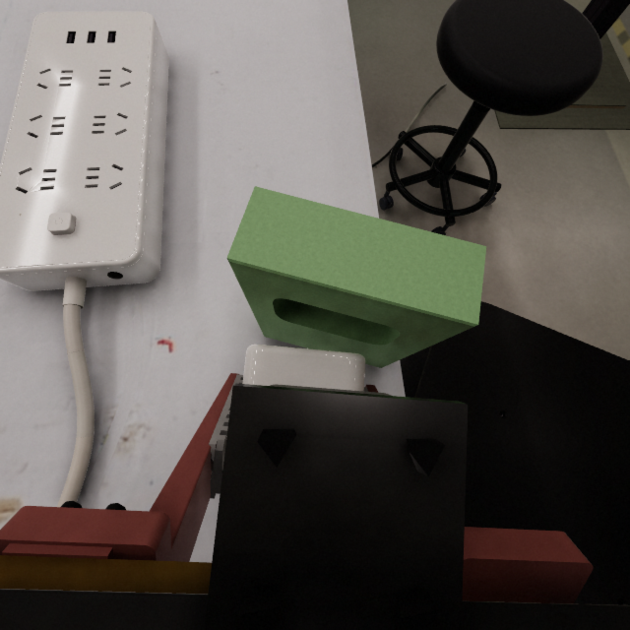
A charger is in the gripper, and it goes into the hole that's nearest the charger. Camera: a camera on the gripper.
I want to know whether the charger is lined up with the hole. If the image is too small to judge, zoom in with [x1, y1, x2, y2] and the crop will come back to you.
[160, 150, 430, 420]
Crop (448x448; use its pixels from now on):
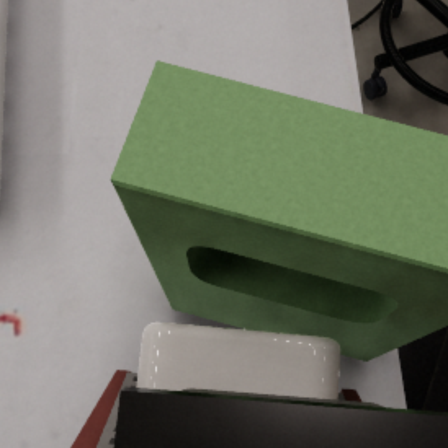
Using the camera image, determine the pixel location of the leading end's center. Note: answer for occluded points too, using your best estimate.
(243, 329)
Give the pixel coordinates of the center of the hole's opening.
(287, 288)
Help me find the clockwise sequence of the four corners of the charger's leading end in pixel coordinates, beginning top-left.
(138, 320), (162, 322), (328, 337), (345, 339)
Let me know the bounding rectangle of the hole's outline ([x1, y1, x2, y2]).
[186, 246, 397, 323]
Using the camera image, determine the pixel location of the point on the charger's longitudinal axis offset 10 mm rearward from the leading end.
(239, 369)
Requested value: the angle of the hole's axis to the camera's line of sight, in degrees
74°
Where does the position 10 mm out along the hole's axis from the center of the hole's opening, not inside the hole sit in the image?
(277, 326)
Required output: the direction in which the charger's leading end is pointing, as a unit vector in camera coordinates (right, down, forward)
[0.09, -0.99, 0.11]
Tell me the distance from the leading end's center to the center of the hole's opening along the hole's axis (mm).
12.2 mm
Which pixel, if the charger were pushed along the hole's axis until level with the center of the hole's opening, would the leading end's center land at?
(255, 285)
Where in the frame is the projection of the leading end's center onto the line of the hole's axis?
(275, 335)
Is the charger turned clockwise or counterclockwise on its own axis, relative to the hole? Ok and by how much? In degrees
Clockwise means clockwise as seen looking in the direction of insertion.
counterclockwise, 2°
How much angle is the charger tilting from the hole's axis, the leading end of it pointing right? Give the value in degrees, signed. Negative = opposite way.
-10
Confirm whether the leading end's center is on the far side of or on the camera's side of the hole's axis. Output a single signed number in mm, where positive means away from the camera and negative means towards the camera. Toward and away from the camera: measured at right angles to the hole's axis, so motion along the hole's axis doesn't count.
4.0
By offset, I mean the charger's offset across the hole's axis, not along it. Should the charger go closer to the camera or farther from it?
Closer
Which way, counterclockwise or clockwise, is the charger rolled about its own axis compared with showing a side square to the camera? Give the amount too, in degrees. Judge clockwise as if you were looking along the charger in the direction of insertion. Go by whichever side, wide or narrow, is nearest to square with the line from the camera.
counterclockwise, 2°
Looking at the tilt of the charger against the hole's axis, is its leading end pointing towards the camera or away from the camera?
towards
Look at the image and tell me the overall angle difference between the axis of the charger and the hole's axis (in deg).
15°
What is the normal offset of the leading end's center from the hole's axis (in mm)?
8.9 mm
